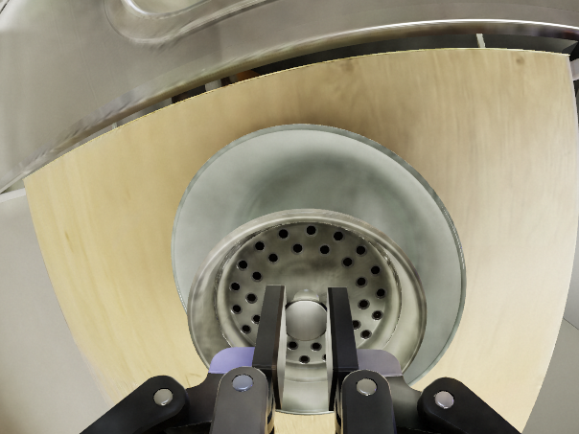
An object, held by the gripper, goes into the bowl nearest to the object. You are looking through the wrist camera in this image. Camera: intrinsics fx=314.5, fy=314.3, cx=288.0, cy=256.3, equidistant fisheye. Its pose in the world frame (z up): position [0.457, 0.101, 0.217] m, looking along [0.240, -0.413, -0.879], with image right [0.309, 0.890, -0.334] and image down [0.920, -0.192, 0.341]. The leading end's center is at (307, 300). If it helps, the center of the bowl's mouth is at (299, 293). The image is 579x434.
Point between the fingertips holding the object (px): (306, 308)
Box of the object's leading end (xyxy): [226, 219, 389, 364]
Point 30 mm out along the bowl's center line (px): (280, 322)
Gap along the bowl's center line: 0.0414 m
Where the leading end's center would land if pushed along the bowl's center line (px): (330, 262)
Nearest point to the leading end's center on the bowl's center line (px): (270, 335)
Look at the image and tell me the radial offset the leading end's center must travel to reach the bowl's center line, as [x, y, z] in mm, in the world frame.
[14.1, -21.9, 0.0]
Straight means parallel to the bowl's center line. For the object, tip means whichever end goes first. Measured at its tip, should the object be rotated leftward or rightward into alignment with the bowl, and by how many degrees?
Rightward, 16°
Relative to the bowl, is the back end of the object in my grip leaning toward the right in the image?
Yes
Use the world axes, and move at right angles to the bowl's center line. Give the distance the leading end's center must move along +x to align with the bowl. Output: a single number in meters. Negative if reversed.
0.0141
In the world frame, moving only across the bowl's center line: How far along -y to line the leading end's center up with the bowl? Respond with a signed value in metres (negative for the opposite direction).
0.0219
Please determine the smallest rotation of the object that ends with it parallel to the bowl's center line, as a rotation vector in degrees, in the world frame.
[15, -4, 0]
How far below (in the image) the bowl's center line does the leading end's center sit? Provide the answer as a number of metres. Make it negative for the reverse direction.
-0.0205
